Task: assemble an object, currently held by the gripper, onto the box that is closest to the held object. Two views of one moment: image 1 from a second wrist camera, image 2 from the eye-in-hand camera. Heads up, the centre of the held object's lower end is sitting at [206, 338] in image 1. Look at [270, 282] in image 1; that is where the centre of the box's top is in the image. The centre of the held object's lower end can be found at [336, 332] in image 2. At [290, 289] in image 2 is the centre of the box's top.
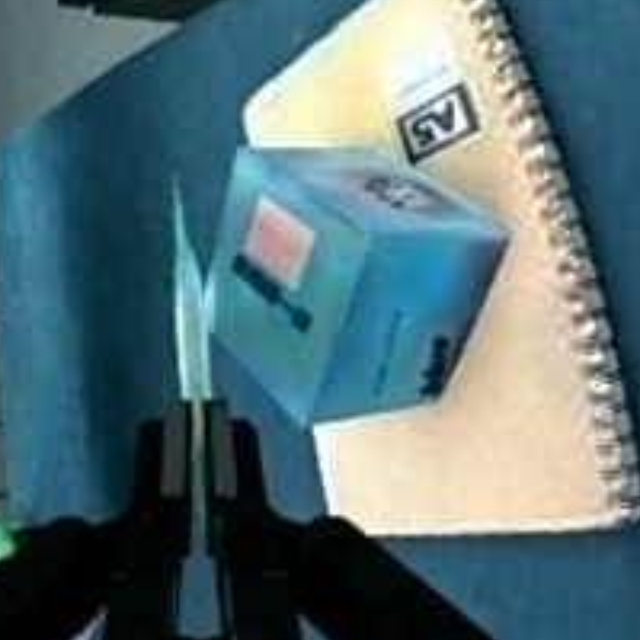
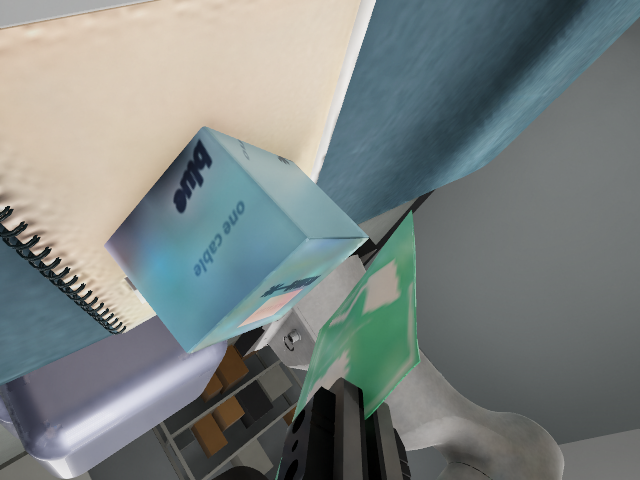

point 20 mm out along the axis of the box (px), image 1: [220, 285]
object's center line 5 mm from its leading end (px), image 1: [190, 339]
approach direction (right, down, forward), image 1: [0.89, -0.12, 0.44]
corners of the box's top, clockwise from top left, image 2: [186, 355], [311, 235], [370, 237], [278, 320]
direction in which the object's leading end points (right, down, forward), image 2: [-0.86, -0.50, -0.05]
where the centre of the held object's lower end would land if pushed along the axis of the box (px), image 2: [294, 276]
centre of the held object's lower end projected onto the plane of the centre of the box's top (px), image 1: [282, 330]

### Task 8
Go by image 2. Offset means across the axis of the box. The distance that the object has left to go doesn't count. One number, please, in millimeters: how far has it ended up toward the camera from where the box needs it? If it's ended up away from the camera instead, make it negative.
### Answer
+16.4 mm

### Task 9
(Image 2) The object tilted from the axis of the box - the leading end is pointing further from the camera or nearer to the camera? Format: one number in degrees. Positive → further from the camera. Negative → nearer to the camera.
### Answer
-16

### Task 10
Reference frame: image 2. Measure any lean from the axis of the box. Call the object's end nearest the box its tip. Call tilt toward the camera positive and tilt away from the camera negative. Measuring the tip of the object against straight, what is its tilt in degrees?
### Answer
+16°

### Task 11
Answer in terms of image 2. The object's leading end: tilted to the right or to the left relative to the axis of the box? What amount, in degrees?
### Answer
left, 24 degrees

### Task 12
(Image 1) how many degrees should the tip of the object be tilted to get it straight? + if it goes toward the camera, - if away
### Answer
-28°

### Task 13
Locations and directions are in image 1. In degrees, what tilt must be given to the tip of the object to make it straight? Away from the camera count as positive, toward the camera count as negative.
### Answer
+28°
